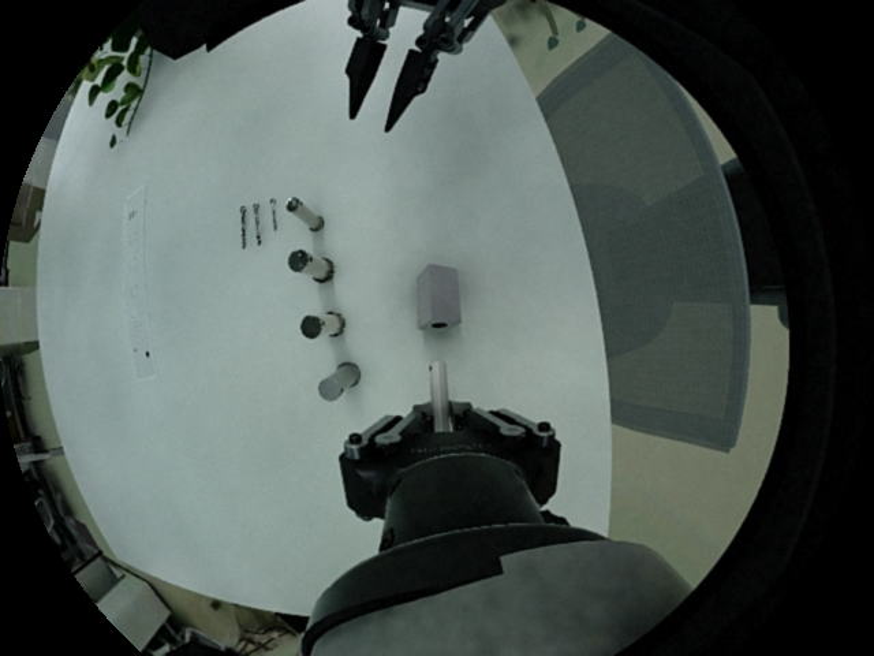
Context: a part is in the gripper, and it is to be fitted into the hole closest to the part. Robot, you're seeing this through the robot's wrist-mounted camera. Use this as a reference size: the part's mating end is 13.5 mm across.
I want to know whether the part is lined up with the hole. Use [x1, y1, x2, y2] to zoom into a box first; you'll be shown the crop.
[390, 310, 530, 450]
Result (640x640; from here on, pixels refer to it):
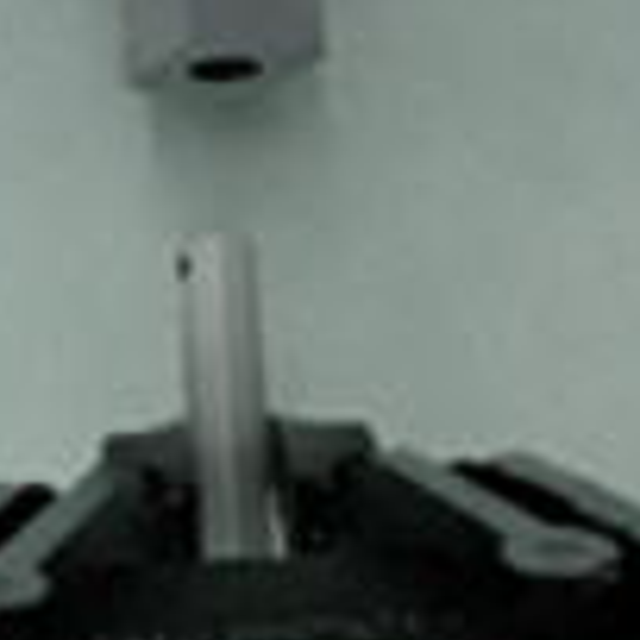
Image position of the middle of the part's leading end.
(216, 249)
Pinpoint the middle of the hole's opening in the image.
(224, 69)
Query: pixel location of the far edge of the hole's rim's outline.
(224, 81)
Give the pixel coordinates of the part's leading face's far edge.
(217, 263)
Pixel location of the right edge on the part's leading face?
(256, 247)
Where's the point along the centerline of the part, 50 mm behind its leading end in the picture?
(233, 535)
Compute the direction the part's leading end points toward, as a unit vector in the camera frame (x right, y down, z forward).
[-0.05, -0.88, 0.47]
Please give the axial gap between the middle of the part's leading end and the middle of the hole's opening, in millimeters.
34 mm
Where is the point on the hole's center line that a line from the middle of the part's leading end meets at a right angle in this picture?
(233, 253)
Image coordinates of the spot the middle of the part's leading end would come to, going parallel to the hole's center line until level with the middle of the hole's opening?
(208, 61)
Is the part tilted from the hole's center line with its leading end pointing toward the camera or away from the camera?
away
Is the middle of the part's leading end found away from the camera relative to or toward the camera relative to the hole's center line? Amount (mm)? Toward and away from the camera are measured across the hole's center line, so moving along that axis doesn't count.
Unclear from this view: probably between 17 mm toward and 1 mm toward. A closer look or another angle would help.
